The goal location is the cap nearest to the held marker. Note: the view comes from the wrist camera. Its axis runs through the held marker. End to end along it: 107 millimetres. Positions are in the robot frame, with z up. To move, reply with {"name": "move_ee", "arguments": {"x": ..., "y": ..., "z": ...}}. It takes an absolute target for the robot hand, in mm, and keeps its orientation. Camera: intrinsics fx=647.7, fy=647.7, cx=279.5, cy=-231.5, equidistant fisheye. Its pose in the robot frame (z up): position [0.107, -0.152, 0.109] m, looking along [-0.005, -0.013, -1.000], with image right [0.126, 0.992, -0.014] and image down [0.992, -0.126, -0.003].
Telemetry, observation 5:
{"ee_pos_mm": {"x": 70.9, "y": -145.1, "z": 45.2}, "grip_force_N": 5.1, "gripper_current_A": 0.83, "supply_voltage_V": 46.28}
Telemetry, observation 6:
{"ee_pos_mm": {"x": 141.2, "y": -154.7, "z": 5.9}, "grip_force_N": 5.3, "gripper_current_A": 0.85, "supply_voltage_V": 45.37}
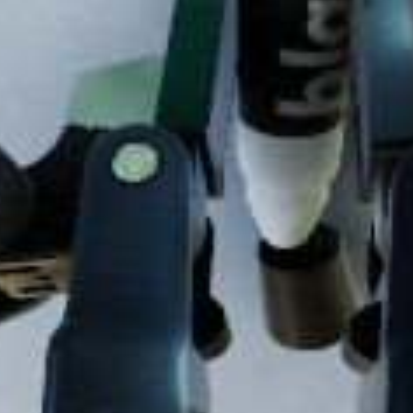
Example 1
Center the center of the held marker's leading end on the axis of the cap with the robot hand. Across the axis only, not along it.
{"name": "move_ee", "arguments": {"x": 141.2, "y": -152.8, "z": 5.6}}

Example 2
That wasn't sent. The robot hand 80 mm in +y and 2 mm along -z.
{"name": "move_ee", "arguments": {"x": 141.2, "y": -74.7, "z": 3.9}}

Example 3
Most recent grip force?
5.3 N
